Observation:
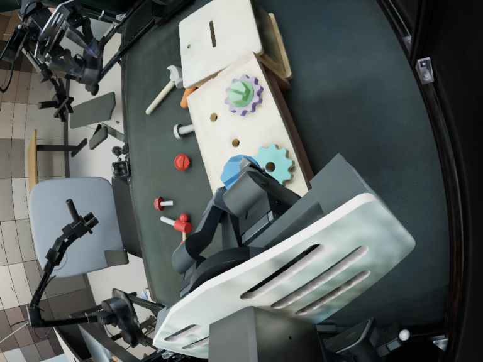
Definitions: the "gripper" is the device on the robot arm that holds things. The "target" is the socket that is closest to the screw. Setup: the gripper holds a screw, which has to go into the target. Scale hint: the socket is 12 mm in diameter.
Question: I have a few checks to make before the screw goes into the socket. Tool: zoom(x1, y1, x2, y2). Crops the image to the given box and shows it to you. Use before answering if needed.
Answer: zoom(210, 120, 310, 220)
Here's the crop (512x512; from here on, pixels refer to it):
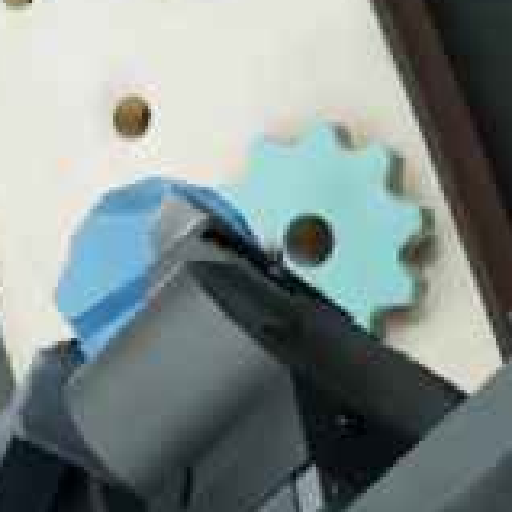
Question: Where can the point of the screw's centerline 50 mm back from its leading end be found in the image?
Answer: (149, 288)
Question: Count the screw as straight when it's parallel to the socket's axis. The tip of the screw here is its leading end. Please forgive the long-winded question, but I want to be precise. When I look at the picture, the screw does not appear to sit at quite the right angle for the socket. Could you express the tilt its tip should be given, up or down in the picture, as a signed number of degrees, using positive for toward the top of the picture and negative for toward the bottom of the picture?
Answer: -5.3°
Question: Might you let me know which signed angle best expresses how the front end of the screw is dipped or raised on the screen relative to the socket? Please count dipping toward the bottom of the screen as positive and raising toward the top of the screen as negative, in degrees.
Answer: -5.3°
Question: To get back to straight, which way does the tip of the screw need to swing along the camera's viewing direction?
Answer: Toward the camera
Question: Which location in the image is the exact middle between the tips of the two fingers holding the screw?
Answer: (145, 288)
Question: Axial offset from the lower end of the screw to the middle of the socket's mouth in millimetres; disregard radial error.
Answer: 32 mm
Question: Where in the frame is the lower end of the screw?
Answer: (258, 256)
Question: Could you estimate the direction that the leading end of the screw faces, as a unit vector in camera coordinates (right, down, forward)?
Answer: [0.41, -0.14, 0.90]
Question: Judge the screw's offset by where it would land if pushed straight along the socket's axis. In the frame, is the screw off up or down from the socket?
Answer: down
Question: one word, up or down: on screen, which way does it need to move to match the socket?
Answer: up
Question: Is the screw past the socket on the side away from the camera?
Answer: No
